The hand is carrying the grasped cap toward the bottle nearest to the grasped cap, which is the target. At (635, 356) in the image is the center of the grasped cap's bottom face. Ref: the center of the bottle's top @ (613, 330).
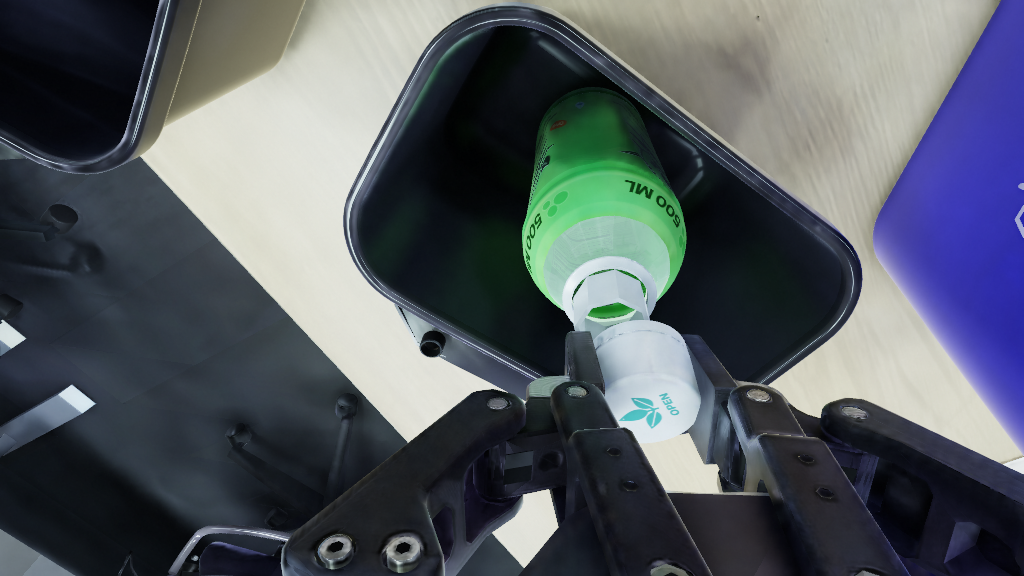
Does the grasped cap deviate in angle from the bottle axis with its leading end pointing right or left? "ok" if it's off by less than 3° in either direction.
ok
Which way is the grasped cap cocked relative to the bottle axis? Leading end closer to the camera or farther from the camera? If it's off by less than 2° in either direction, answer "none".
Closer
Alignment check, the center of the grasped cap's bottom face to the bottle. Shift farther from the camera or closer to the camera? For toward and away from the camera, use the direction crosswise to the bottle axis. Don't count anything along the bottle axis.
Closer
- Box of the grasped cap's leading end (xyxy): [585, 319, 686, 388]
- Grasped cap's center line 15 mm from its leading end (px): (642, 395)
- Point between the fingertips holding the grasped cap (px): (630, 360)
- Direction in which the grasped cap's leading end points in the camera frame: [0.04, -0.62, 0.78]
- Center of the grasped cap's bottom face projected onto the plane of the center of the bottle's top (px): (631, 335)
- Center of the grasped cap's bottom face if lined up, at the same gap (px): (615, 351)
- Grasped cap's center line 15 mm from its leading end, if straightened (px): (641, 390)
